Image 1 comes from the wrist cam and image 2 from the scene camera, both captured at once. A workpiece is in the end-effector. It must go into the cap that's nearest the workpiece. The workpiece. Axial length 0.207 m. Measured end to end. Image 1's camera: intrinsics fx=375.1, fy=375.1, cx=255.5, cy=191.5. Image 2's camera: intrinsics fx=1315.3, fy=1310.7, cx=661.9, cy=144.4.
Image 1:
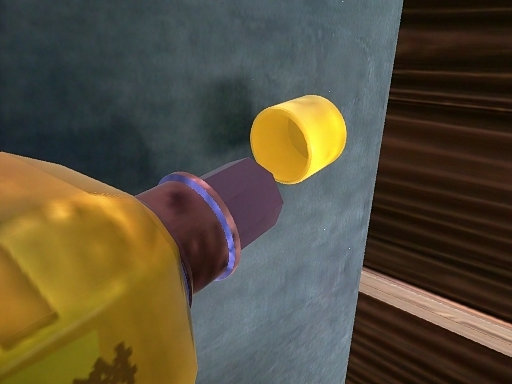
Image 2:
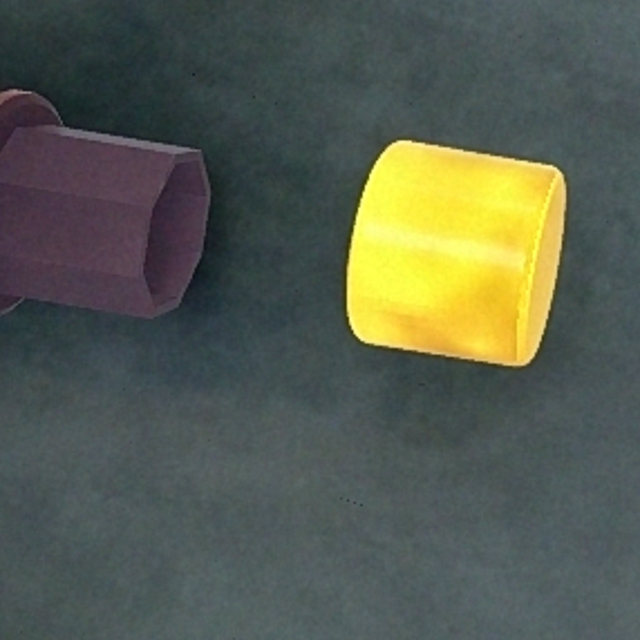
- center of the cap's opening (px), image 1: (278,147)
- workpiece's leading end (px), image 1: (252,193)
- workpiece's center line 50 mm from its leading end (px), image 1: (108,277)
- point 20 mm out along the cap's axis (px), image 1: (241,165)
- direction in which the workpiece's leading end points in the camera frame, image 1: [0.64, -0.38, 0.67]
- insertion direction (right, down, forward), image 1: [0.66, -0.37, 0.66]
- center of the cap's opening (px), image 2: (377,239)
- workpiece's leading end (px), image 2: (178,232)
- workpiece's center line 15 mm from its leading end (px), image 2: (71,215)
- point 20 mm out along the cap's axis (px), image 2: (242,216)
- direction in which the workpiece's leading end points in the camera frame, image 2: [0.99, 0.16, -0.02]
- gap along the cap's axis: 25 mm
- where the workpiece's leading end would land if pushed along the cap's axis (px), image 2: (354,262)
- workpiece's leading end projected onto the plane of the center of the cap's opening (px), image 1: (298,167)

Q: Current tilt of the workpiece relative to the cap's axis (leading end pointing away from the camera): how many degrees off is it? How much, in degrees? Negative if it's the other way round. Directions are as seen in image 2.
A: 1

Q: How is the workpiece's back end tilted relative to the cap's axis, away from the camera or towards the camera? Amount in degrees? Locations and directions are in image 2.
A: towards, 1 deg

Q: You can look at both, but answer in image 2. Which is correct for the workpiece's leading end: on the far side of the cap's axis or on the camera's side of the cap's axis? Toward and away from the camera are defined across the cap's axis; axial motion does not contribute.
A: camera's side

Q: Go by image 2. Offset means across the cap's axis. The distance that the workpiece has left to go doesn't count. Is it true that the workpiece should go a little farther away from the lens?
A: Yes

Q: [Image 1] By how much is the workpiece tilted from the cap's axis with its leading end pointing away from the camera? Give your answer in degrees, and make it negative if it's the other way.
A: 1

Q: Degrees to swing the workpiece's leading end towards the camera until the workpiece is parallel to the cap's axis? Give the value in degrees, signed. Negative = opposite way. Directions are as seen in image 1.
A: 1
